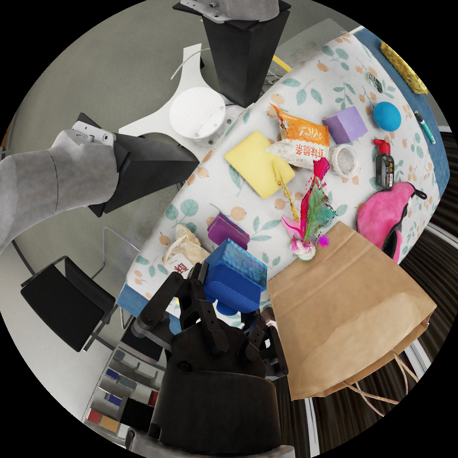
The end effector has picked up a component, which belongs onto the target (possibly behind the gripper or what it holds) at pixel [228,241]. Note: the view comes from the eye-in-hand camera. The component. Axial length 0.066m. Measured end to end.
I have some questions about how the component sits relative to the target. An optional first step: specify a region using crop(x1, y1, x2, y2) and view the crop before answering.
crop(150, 200, 310, 360)
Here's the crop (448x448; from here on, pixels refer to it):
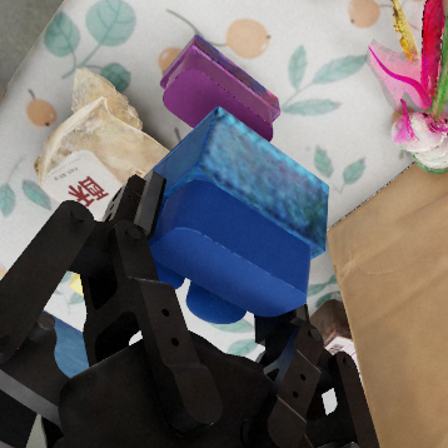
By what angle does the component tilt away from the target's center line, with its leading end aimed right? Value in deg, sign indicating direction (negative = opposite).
8
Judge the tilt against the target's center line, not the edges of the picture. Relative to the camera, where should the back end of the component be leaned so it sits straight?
Toward the camera
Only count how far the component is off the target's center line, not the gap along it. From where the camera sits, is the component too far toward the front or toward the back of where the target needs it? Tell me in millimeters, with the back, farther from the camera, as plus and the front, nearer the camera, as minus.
+16.0 mm
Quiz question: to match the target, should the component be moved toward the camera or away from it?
Toward it
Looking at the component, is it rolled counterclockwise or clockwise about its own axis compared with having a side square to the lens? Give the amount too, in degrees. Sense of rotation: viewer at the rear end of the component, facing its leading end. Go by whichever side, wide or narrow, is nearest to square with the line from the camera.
Clockwise, 28°
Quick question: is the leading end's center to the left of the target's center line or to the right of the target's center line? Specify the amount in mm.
Right, 8.6 mm
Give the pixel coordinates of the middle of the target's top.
(218, 117)
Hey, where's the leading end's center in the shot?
(232, 183)
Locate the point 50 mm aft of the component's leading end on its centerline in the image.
(208, 275)
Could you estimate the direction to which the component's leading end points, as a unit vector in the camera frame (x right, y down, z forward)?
[0.20, -0.55, 0.81]
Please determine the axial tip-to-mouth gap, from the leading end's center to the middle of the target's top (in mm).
34.1 mm
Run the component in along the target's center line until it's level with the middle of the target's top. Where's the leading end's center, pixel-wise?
(233, 146)
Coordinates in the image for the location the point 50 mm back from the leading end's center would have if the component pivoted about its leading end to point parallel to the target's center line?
(229, 259)
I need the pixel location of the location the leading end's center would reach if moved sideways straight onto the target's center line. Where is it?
(215, 151)
